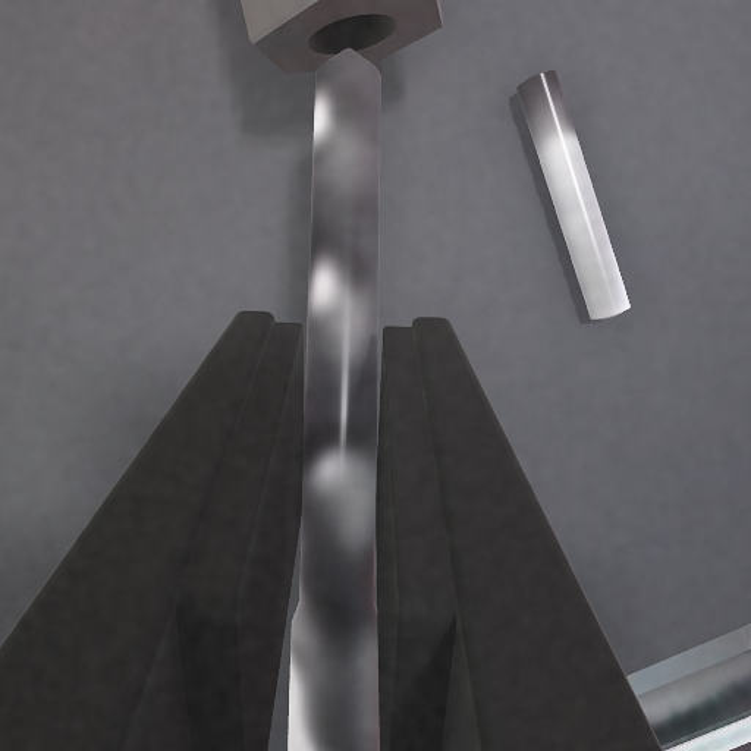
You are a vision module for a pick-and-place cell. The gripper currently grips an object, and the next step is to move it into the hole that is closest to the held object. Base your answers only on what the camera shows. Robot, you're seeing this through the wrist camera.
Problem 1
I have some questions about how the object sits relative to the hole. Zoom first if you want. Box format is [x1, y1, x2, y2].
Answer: [190, 0, 530, 340]
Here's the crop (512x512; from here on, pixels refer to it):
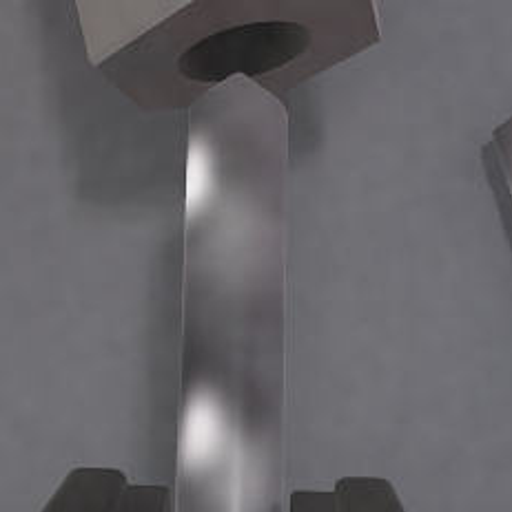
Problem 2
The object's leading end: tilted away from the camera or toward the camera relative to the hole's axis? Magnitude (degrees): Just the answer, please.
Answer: Away, 14°
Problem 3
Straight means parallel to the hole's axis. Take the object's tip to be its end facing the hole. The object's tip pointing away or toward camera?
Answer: away
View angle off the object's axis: 57°
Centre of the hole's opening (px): (244, 52)
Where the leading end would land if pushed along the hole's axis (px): (231, 40)
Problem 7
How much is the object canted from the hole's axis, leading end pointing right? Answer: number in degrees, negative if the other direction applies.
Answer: 12
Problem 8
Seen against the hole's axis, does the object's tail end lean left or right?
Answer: Left
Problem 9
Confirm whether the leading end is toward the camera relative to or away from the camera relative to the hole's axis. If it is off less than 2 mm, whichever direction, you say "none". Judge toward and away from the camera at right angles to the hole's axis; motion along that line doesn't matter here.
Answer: Toward
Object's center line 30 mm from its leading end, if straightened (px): (317, 438)
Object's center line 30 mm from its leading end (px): (231, 435)
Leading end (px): (239, 75)
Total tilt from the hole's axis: 19°
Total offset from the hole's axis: 3.2 mm
